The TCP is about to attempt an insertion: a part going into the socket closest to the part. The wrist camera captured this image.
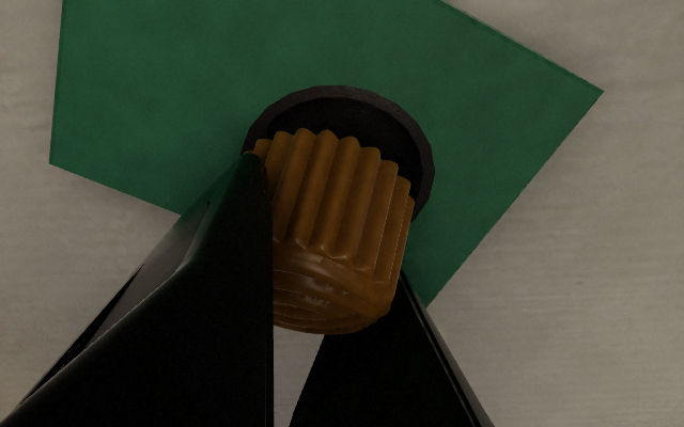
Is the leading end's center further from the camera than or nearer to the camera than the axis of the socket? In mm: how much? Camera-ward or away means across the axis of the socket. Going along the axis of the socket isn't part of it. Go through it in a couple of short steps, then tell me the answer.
Leading end at [325, 193], socket at [336, 176]
Gap along the axis ≈ 5.9 mm
Pushed straight in, it lands at [328, 177]
Its miss has a component of 2.2 px further from the camera
Scale that way ≈ 4.87 px/mm
Offset = 2.2 / 4.87 = 0.5 mm
Answer: 0.5 mm further
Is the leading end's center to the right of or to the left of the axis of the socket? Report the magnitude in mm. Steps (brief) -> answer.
Leading end at [325, 193], socket at [336, 176]
Gap along the axis ≈ 5.9 mm
Pushed straight in, it lands at [328, 177]
Its miss has a component of 8.4 px to the left
Scale that way ≈ 5.48 px/mm
Offset = 8.4 / 5.48 = 1.5 mm
Answer: 1.5 mm left
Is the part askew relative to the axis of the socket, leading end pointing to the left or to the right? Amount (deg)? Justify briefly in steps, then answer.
Leading end at [325, 193]
20 mm back along its center line: [295, 295]
If it were straight, that would be at [312, 268]
The difference has a component of 14.3 px to the left
At about 7.41 px/mm, that's 14.3 / 7.41 = 1.9 mm
Its rear end leans asin(1.9 / 20) = 5° that way, so its leading end points to the right
Answer: 5° right
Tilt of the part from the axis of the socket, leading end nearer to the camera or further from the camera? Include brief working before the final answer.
Leading end at [325, 193]
20 mm back along its center line: [295, 295]
If it were straight, that would be at [312, 268]
The difference has a component of 34.0 px further from the camera
At about 5.54 px/mm, that's 34.0 / 5.54 = 6.1 mm
Its rear end leans asin(6.1 / 20) = 18° that way, so its leading end points nearer to the camera
Answer: nearer
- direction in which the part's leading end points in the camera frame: [0.19, -0.75, 0.64]
